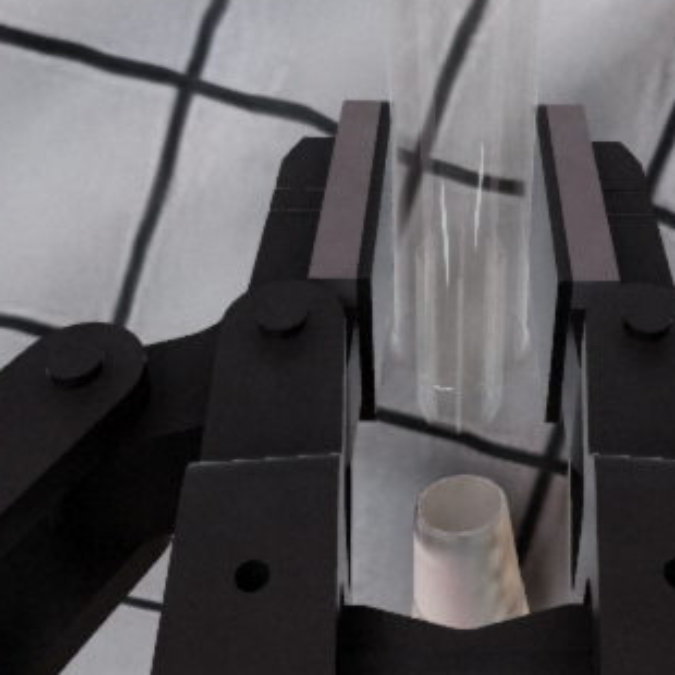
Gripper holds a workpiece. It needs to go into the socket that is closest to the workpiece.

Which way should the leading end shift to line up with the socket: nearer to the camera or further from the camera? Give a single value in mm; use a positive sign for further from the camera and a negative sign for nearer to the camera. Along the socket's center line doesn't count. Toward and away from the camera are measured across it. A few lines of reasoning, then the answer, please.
Leading end at (459, 401), socket at (460, 503)
Gap along the axis ≈ 18.4 mm
Pushed straight in, it lands at (468, 502)
Its miss has a component of 0.7 px further from the camera
Scale that way ≈ 4.16 px/mm
Offset = 0.7 / 4.16 = 0.2 mm
Answer: -0.2

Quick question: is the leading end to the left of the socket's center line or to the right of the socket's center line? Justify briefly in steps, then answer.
Leading end at (459, 401), socket at (460, 503)
Gap along the axis ≈ 18.4 mm
Pushed straight in, it lands at (468, 502)
Its miss has a component of 8.1 px to the right
Scale that way ≈ 6.28 px/mm
Offset = 8.1 / 6.28 = 1.3 mm
Answer: right

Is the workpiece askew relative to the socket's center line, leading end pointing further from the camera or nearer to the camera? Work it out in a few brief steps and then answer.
If it were straight, the workpiece would be seen about 57° from end-on
It's seen about 44° from end-on
Its back end leans 57 - 44 = 13° nearer to the camera, so its leading end points further from the camera
Answer: further

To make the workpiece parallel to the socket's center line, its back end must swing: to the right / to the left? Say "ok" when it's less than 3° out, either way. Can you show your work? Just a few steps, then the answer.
Leading end at (459, 401)
50 mm back along its center line: (462, 127)
If it were straight, that would be at (432, 94)
The difference has a component of 26.0 px to the right
At about 7.31 px/mm, that's 26.0 / 7.31 = 3.6 mm
Its back end leans asin(3.6 / 50) = 4° that way, so its leading end points to the left
Answer: left
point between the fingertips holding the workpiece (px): (462, 187)
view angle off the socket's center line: 52°
